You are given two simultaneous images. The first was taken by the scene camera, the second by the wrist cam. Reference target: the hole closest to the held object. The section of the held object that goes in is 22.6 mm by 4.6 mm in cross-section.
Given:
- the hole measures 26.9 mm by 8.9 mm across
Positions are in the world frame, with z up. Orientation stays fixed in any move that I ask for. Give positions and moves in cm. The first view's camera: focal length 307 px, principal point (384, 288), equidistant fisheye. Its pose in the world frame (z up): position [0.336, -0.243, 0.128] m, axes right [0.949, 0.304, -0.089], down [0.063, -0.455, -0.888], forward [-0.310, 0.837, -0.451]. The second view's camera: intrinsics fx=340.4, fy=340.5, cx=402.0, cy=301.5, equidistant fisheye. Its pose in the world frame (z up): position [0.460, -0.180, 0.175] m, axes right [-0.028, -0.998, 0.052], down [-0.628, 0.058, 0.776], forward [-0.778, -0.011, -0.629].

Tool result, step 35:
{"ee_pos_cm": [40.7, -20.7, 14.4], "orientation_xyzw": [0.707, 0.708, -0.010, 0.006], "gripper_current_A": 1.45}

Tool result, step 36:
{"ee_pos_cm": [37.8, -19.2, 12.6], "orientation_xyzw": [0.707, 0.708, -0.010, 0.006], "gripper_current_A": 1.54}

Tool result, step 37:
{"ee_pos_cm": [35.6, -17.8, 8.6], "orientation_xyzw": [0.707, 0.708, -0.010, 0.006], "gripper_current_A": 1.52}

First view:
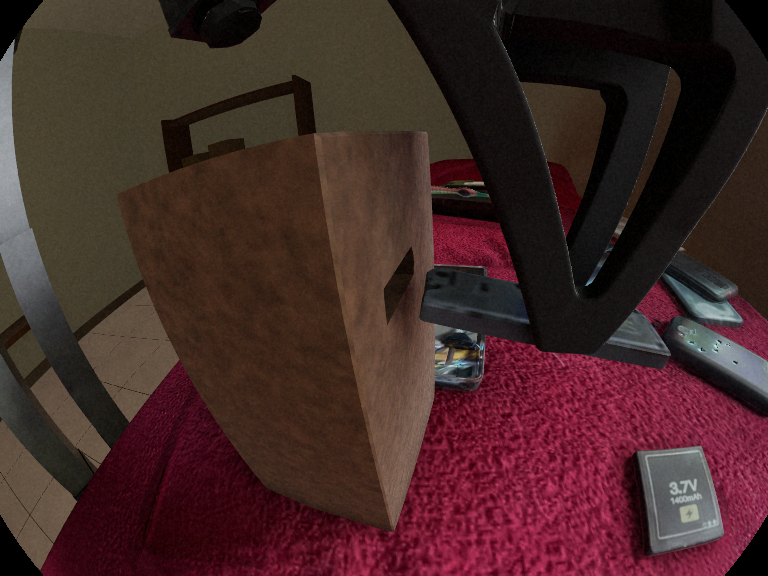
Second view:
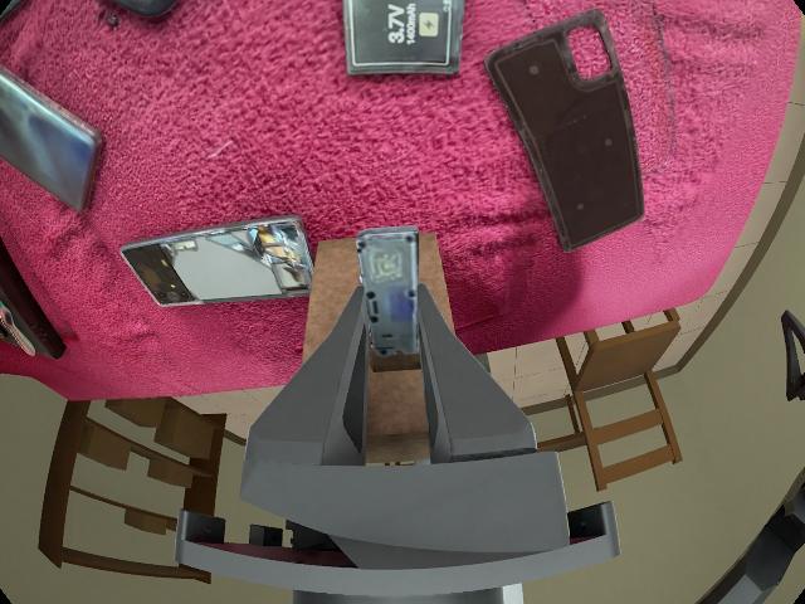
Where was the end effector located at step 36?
[37.8, -19.2, 12.6]

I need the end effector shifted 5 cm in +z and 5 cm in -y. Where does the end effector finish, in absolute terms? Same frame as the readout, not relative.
[35.6, -22.8, 13.6]

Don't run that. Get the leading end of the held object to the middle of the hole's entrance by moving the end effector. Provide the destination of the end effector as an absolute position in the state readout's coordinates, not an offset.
[35.1, -17.8, 8.8]
